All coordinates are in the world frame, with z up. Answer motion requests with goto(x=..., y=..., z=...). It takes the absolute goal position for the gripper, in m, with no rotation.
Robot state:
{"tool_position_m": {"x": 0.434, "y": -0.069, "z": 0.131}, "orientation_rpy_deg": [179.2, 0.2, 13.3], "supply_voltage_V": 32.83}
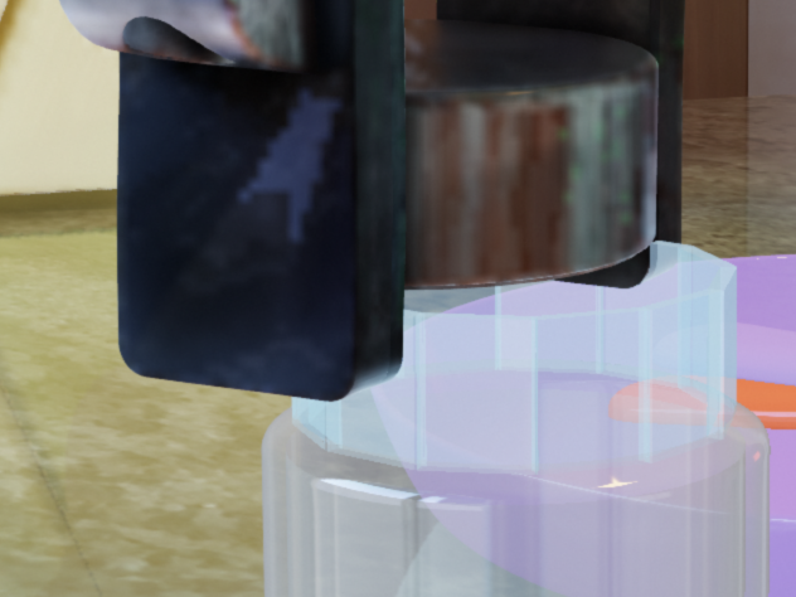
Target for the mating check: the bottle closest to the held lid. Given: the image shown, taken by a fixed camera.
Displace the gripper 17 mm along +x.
goto(x=0.451, y=-0.069, z=0.131)
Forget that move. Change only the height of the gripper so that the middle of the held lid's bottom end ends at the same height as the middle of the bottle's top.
goto(x=0.434, y=-0.069, z=0.128)
